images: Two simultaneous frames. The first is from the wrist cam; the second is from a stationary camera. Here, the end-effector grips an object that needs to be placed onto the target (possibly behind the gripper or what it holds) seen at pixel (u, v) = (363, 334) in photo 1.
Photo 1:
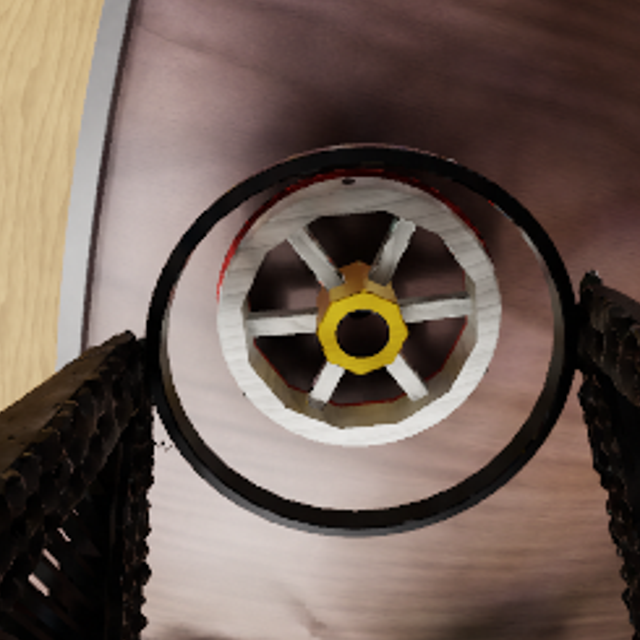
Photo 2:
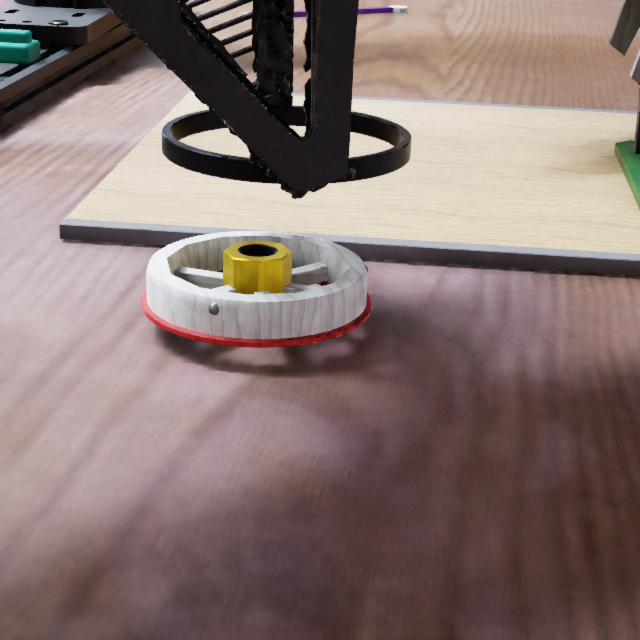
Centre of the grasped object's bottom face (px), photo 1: x=364, y=356
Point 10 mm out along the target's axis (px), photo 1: x=366, y=353
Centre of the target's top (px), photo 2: x=257, y=250
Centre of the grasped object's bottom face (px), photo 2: x=286, y=151
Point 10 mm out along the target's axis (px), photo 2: x=257, y=218
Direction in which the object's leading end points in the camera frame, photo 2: [-0.03, 0.93, 0.36]
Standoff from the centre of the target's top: 29.7 mm
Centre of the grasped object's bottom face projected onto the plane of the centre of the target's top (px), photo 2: x=284, y=248
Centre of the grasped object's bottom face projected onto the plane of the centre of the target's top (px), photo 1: x=355, y=300
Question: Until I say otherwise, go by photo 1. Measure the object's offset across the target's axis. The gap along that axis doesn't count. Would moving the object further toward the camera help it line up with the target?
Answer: No
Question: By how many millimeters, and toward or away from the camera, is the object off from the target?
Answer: 8.4 mm toward the camera.
